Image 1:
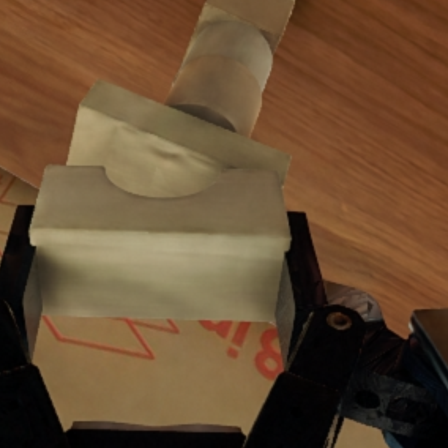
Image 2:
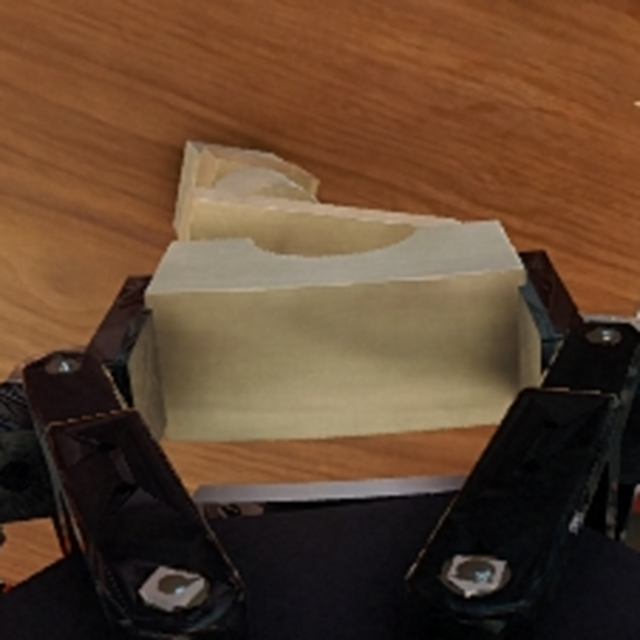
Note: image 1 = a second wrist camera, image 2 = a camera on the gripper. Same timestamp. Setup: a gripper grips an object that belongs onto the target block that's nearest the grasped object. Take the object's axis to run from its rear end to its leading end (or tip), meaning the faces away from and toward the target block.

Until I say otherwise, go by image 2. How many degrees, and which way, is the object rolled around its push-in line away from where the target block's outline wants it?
14° counterclockwise.
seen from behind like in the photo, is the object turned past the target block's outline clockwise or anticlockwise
anticlockwise
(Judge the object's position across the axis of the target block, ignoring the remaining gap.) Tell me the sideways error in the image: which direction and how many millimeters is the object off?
Left, 2 mm
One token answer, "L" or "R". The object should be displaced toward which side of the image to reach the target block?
R
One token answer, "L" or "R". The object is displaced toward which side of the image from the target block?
L
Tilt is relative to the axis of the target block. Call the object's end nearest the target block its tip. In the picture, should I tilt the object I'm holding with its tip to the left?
Yes
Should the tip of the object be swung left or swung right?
It should be swung left.
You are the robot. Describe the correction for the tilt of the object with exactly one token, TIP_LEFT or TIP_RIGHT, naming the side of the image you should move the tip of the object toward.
TIP_LEFT
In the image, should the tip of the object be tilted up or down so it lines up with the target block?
down
